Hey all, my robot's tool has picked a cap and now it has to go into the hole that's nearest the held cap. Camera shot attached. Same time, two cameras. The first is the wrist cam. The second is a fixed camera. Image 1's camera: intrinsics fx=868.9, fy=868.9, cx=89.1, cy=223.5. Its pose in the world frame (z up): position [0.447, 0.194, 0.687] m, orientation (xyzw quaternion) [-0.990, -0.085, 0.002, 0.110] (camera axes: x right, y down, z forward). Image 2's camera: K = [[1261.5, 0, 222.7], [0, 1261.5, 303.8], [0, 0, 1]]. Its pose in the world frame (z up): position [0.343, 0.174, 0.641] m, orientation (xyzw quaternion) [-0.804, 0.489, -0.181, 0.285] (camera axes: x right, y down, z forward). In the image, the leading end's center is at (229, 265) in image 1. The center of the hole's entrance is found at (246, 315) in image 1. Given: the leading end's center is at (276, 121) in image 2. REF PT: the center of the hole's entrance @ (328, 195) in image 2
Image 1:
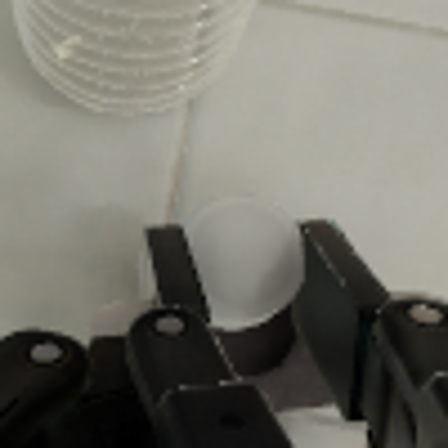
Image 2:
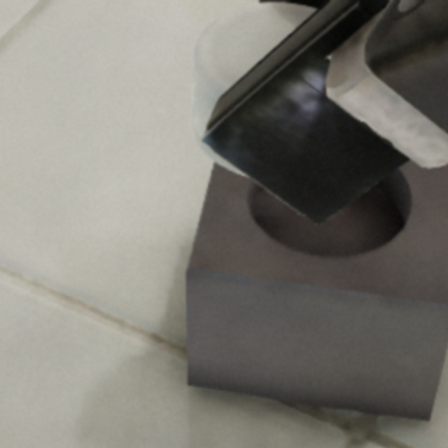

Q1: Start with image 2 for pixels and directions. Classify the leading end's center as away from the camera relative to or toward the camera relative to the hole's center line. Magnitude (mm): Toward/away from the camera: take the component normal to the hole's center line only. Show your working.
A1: Image 2: leading end at (276, 121), hole at (328, 195)
Image 1: leading end at (229, 265), hole at (246, 315)
Let g be the gap along the axis, d the offset away from image 2's camera, and s the offset to the right in image 2
s ≈ -9.1 mm
In image 2 it looks 10.0 mm out along the axis: 0.7 g + 0.71 d + 0.02 s = 10.0
In image 1 it looks 2.3 mm out along the axis: 0.22 g + 0.92 d - 0.31 s = 2.3
Solving: g = 20.0 mm, d = -5.3 mm
Answer: 5.3 mm toward
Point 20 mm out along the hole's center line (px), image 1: (265, 304)
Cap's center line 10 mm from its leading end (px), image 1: (239, 257)
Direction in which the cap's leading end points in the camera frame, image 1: [-0.03, 0.20, 0.98]
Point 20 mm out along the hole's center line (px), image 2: (339, 101)
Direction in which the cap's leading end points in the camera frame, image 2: [-0.03, 0.65, 0.76]
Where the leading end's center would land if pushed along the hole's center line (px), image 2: (270, 214)
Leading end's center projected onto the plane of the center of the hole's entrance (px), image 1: (214, 281)
